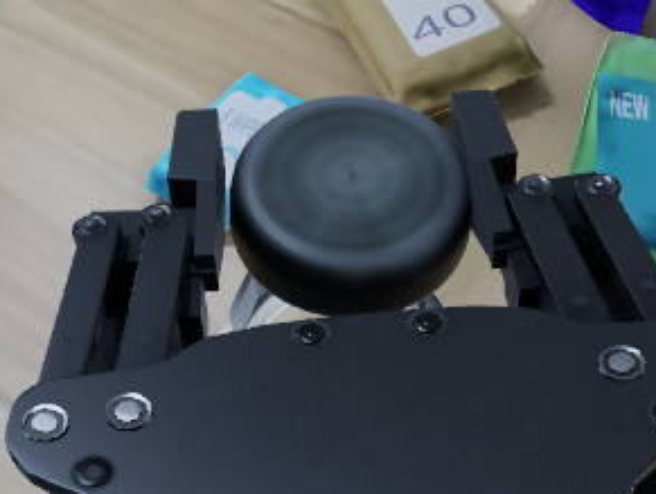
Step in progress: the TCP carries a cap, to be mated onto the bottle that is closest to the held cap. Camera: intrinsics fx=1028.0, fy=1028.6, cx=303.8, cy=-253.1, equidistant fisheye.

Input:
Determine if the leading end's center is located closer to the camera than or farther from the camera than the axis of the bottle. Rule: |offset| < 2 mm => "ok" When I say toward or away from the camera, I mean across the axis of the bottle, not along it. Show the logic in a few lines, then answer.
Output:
Leading end at [350, 219], bottle at [328, 314]
Gap along the axis ≈ 15.6 mm
Pushed straight on, it lands at [353, 265]
Its miss has a component of 46.9 px farther from the camera
Scale that way ≈ 4.55 px/mm
Offset = 46.9 / 4.55 = 10.3 mm
Answer: Farther
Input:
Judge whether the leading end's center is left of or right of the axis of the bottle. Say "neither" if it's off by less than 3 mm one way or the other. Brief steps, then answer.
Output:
Leading end at [350, 219], bottle at [328, 314]
Gap along the axis ≈ 15.6 mm
Pushed straight on, it lands at [353, 265]
Its miss has a component of 29.0 px right
Scale that way ≈ 5.54 px/mm
Offset = 29.0 / 5.54 = 5.2 mm
Answer: Right
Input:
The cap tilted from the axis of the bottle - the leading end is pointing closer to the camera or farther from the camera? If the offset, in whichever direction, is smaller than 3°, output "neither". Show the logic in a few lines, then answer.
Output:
Leading end at [350, 219]
10 mm back along its center line: [352, 185]
If it were straight, that would be at [348, 186]
The difference has a component of 0.4 px farther from the camera
At about 4.7 px/mm, that's 0.4 / 4.7 = 0.1 mm
Its tail end leans asin(0.1 / 10) = 1° that way, so its leading end points closer to the camera
Answer: neither
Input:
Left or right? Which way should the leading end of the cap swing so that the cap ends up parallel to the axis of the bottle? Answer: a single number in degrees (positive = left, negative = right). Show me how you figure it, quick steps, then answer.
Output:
Leading end at [350, 219]
10 mm back along its center line: [352, 185]
If it were straight, that would be at [348, 186]
The difference has a component of 4.5 px right
At about 6.02 px/mm, that's 4.5 / 6.02 = 0.7 mm
Its tail end leans asin(0.7 / 10) = 4° that way, so its leading end points left
Answer: -4
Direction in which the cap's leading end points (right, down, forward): [-0.01, 0.88, 0.48]
